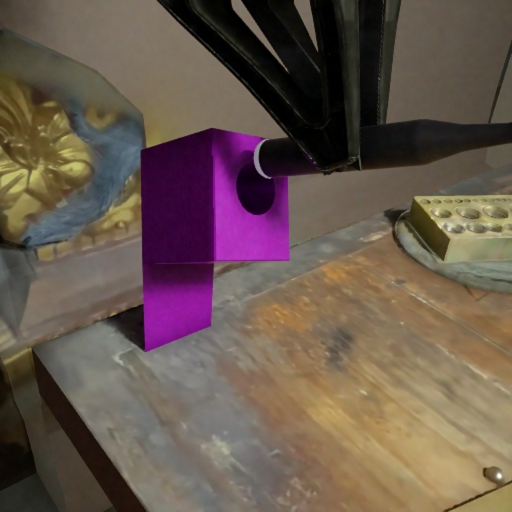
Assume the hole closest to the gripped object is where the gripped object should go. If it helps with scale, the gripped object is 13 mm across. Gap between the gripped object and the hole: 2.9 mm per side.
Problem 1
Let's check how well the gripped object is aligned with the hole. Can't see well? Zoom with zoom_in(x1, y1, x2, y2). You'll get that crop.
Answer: zoom_in(140, 70, 340, 270)
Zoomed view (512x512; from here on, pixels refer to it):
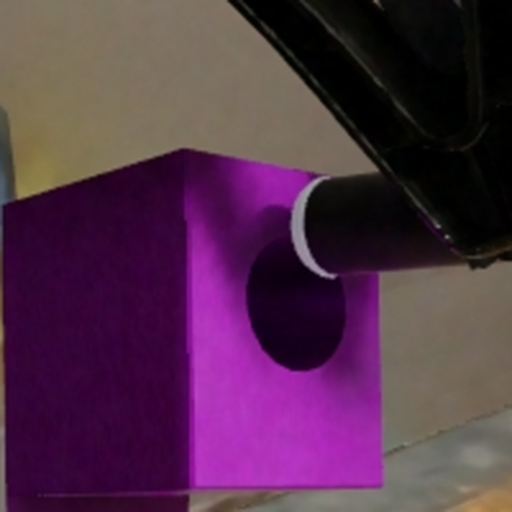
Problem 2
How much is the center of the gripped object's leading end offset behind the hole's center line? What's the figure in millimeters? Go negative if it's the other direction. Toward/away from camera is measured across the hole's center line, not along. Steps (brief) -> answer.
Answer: Leading end at (313, 229), hole at (297, 304)
Gap along the axis ≈ 7.7 mm
Pushed straight in, it lands at (274, 237)
Its miss has a component of 9.8 px toward the viewer
Scale that way ≈ 5.27 px/mm
Offset = 9.8 / 5.27 = 1.9 mm
So: -1.9
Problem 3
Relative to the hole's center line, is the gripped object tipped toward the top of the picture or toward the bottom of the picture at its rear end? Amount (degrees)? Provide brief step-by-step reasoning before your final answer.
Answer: Leading end at (313, 229)
10 mm back along its center line: (373, 222)
If it were straight, that would be at (367, 217)
The difference has a component of 6.6 px toward the bottom of the picture
At about 7.88 px/mm, that's 6.6 / 7.88 = 0.8 mm
Its rear end leans asin(0.8 / 10) = 5° that way, so its leading end points toward the top of the picture
So: Down, 5 degrees
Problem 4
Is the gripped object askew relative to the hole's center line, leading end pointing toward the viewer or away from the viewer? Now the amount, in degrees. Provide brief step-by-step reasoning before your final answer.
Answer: If it were straight, the gripped object would be seen about 45° from end-on
It's seen about 51° from end-on
Its rear end leans 51 - 45 = 6° away from the viewer, so its leading end points toward the viewer
So: Toward, 6 degrees
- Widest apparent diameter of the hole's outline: 138 px
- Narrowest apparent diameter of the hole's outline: 99 px
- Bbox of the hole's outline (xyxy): [246, 235, 346, 372]
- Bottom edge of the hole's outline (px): (310, 371)
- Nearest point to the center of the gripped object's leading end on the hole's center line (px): (336, 297)
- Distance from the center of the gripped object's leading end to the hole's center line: 9.7 mm
